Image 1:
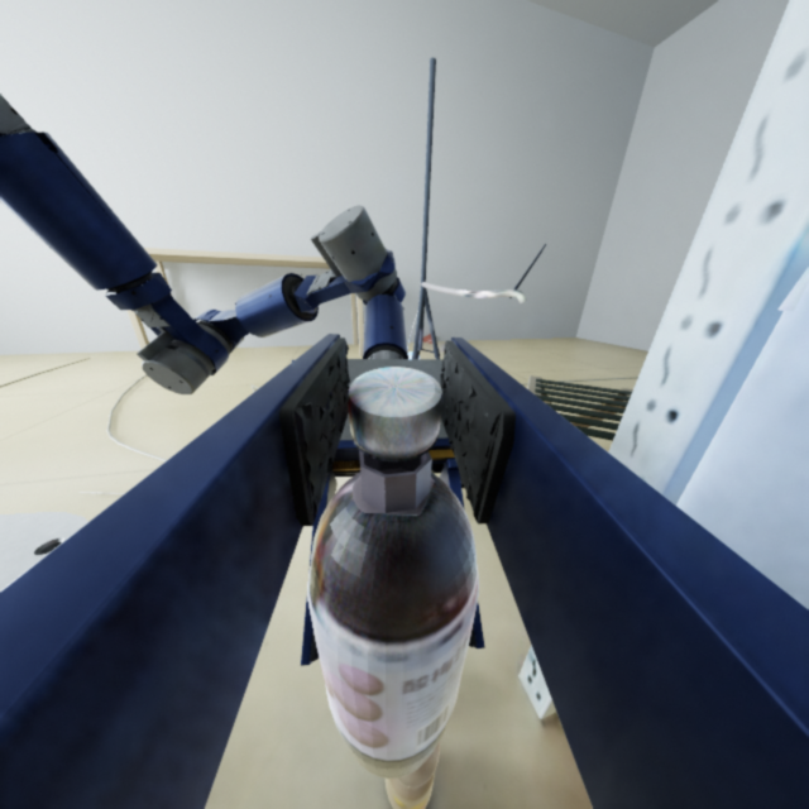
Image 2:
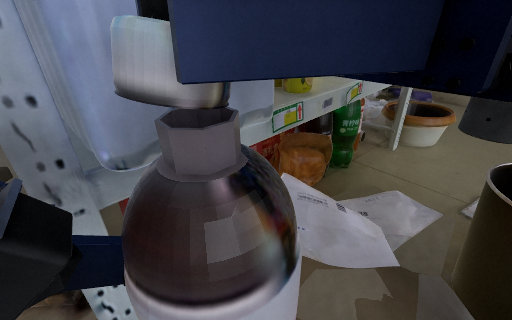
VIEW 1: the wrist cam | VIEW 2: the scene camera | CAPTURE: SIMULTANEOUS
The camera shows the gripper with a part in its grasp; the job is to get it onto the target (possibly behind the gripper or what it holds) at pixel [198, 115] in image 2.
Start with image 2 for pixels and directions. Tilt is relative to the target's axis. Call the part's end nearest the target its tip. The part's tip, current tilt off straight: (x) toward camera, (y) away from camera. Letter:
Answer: x

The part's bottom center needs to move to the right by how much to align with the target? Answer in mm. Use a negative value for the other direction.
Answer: 5.7

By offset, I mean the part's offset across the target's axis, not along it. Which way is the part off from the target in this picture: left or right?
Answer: left

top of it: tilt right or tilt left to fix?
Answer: left
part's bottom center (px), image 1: (395, 428)
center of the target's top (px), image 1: (394, 453)
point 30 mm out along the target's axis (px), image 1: (395, 372)
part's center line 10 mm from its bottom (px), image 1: (395, 407)
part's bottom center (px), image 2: (175, 96)
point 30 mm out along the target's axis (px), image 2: (182, 4)
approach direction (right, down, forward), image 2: [0.03, 0.88, 0.47]
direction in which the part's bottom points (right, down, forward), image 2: [-0.16, 0.91, 0.37]
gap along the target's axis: 6.8 mm
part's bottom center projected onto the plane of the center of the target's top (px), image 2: (179, 118)
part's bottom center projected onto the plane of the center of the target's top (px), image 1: (394, 444)

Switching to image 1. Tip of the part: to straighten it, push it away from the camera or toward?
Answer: Toward

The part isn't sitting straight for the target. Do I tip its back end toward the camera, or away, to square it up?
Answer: Away
